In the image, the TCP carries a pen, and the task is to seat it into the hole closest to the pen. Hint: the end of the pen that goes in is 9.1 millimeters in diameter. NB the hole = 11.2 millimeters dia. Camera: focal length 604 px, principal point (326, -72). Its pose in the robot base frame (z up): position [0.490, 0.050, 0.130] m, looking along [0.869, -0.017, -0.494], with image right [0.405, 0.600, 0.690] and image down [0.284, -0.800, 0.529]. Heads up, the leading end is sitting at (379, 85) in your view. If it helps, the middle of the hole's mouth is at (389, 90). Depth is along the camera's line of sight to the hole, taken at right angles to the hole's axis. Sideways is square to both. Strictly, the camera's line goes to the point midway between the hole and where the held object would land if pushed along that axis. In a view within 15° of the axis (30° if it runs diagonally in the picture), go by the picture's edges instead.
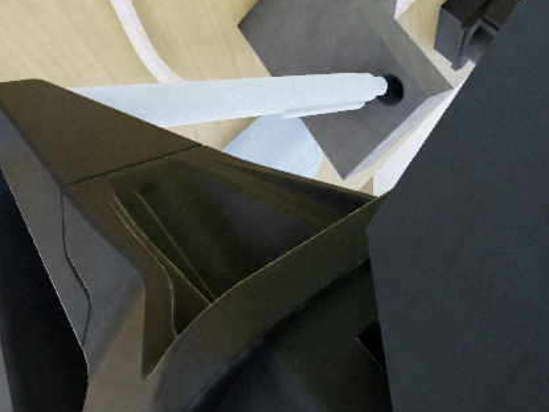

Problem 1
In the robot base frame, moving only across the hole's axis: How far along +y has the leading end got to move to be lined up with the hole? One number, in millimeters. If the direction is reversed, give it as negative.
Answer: 1
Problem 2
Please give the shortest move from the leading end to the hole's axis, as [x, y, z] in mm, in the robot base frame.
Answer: [-0.1, 0.5, 3.2]
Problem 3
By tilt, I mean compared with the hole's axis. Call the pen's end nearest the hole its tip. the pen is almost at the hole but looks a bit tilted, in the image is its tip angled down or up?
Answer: its tip is angled down.
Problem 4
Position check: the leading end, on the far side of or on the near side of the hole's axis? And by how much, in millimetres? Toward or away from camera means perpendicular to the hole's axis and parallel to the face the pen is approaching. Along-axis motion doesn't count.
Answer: Far side, 2 mm
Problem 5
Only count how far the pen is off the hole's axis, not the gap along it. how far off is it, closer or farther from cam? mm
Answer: farther, 2 mm
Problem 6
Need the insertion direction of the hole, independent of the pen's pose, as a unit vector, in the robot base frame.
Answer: [0.97, 0.24, 0.00]
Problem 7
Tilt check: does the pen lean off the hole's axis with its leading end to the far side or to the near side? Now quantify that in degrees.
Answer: Near side, 3.7°
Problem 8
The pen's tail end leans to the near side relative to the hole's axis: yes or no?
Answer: No
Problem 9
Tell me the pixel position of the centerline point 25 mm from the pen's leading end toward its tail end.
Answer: (337, 89)
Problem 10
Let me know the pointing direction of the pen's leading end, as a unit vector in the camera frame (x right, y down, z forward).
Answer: [0.61, 0.15, 0.78]
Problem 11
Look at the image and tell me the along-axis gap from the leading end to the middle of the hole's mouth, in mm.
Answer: 2 mm
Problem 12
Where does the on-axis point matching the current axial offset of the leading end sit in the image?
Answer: (387, 90)
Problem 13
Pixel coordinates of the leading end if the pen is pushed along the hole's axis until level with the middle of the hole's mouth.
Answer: (381, 85)
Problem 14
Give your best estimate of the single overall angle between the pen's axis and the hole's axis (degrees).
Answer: 7.0°
